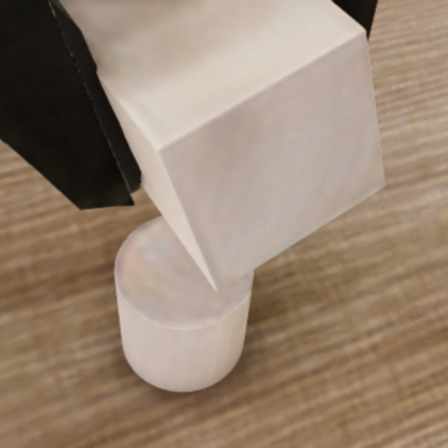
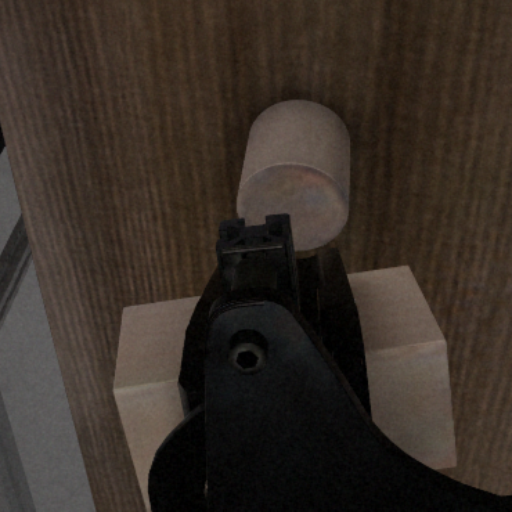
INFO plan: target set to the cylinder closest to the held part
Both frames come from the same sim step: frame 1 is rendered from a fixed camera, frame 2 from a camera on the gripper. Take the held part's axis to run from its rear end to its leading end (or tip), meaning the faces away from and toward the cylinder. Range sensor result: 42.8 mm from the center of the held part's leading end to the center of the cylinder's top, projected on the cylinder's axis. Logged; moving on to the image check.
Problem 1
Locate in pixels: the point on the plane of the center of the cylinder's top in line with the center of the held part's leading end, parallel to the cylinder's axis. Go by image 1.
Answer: (200, 264)

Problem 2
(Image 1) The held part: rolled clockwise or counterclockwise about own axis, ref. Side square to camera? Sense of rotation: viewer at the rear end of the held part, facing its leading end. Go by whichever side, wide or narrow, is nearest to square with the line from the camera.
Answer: counterclockwise

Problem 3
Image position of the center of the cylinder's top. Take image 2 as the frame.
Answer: (292, 209)

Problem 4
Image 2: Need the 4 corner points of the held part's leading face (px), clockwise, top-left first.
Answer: (122, 306), (412, 263), (420, 378), (148, 419)

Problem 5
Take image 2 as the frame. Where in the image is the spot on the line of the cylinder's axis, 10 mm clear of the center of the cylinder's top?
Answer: (289, 235)

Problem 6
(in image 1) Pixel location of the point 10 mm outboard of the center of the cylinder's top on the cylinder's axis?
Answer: (185, 239)

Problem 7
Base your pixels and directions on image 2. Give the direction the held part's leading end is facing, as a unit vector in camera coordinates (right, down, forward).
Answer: [-0.07, -0.39, 0.92]

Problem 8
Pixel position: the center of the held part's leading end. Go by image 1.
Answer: (207, 124)

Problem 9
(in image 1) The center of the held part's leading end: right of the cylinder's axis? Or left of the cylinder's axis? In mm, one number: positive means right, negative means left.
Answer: 3.1

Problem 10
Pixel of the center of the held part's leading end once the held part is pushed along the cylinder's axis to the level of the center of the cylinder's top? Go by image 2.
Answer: (290, 219)

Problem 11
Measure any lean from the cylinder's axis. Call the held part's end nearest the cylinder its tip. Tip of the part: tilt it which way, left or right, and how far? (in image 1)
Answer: 16° to the left

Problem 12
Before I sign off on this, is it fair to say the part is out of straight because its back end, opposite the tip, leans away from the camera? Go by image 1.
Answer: Yes

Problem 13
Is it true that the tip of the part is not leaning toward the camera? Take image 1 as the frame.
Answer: No

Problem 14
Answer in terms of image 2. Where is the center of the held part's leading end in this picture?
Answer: (276, 343)

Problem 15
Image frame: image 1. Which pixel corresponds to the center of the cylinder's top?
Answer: (185, 267)

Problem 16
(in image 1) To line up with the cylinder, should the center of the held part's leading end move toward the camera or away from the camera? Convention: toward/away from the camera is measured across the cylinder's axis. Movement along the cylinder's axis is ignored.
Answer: toward

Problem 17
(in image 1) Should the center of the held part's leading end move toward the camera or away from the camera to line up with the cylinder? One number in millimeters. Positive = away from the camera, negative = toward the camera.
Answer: -0.8

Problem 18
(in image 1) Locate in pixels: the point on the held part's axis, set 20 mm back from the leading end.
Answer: (174, 27)
